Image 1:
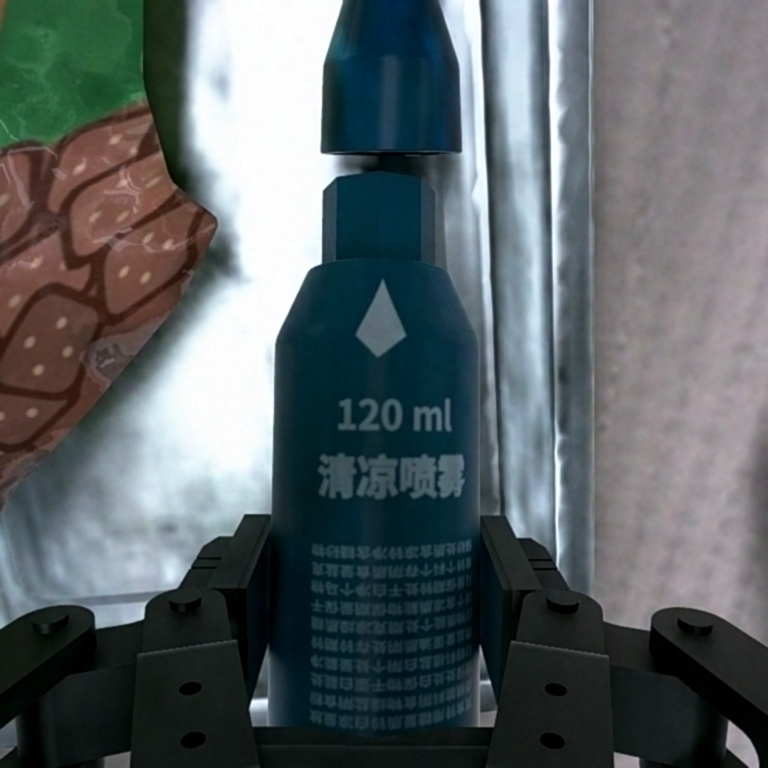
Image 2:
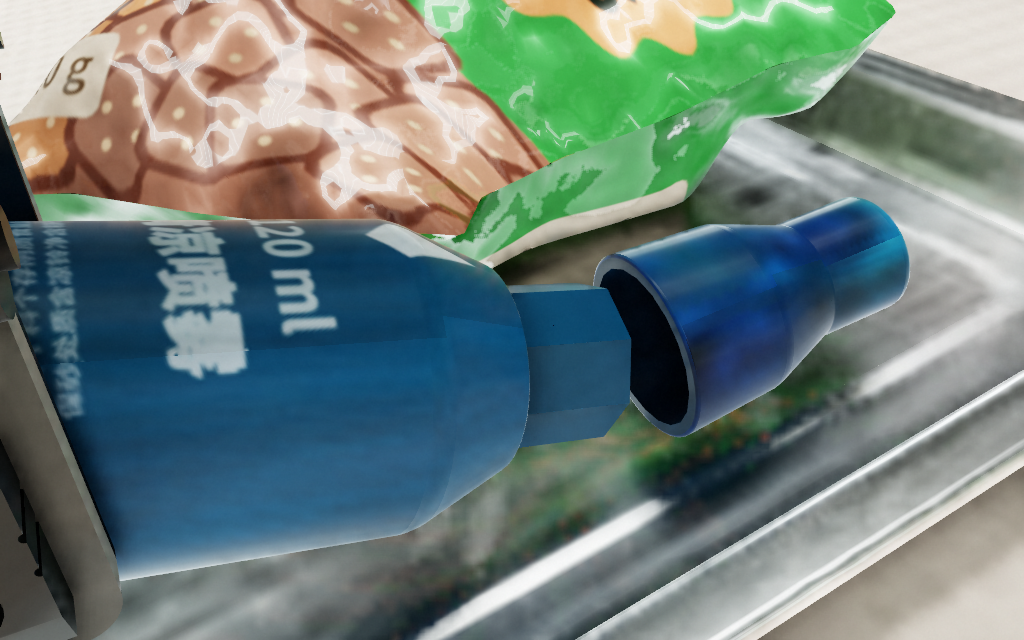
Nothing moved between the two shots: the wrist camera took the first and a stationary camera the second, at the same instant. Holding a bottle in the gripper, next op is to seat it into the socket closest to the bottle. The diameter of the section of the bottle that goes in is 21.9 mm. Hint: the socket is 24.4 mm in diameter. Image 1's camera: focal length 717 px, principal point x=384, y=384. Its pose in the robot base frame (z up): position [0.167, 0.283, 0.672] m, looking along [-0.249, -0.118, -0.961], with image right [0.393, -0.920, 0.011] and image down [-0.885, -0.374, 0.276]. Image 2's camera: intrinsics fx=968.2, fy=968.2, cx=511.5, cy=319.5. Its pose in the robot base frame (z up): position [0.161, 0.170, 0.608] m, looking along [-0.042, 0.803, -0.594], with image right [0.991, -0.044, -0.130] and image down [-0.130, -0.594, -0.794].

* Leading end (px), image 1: x=378, y=191
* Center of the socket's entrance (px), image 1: x=391, y=153
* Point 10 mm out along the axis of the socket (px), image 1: x=391, y=203
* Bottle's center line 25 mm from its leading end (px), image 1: x=377, y=309
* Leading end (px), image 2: x=589, y=358
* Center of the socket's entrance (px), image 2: x=641, y=347
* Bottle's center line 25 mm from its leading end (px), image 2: x=434, y=371
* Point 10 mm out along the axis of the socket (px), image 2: x=582, y=372
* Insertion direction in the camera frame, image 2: [0.89, -0.35, 0.28]
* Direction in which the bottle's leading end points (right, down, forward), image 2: [0.89, -0.05, 0.45]
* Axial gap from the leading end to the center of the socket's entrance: 7.5 mm
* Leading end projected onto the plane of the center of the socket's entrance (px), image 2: x=632, y=340
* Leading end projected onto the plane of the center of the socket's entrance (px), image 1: x=378, y=153
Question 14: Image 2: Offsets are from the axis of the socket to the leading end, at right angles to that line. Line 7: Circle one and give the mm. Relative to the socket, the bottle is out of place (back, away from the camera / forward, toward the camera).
Back, away from the camera, 2.1 mm
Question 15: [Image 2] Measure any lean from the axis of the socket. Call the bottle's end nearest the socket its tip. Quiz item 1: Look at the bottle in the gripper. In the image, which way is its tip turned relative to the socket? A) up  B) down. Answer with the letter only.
B
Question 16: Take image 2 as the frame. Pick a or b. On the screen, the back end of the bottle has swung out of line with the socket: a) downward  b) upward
b
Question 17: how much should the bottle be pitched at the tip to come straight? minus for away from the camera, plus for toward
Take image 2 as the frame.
+13°
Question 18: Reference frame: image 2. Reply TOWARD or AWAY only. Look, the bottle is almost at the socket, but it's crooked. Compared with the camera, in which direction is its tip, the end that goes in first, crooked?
AWAY
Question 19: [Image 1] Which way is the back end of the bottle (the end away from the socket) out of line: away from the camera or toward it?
Toward it
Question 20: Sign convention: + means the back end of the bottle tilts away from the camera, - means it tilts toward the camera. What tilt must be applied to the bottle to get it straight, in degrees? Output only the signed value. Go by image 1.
+20
